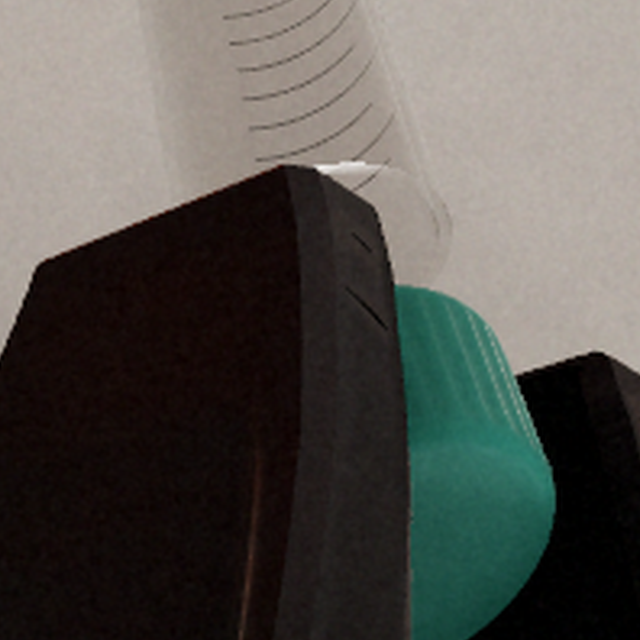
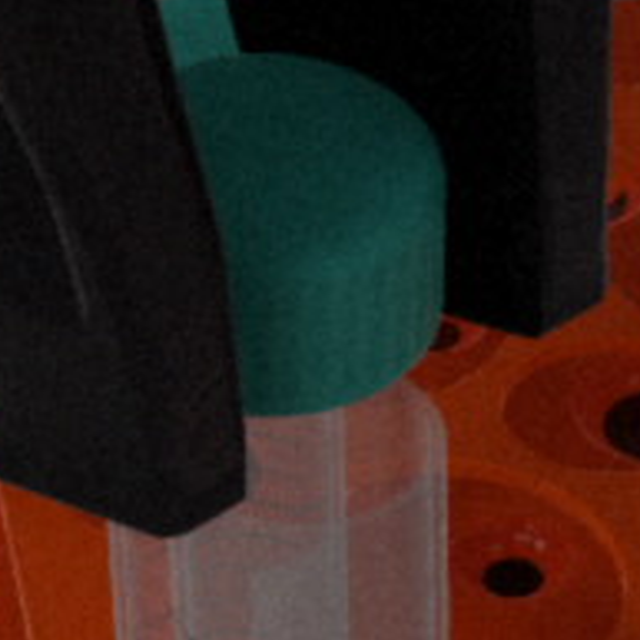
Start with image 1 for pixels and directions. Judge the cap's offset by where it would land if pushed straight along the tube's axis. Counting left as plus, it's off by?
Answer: 1.6 mm
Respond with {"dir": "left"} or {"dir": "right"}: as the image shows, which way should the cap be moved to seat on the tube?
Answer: {"dir": "right"}
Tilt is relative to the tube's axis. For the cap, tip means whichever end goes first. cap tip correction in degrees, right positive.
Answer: 5
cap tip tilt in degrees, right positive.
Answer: -5
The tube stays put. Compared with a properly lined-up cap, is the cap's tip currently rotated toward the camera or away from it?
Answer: The tip is rotated 4° away from the camera.
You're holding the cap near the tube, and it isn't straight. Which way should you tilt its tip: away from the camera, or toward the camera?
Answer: toward
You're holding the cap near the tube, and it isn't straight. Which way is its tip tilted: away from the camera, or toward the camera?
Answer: away
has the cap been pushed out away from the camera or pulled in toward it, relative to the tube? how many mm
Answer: pushed out away from the camera, 2.0 mm
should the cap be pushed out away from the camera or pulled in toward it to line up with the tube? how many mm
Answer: pulled in toward the camera, 2.0 mm
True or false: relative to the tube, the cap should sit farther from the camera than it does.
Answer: False
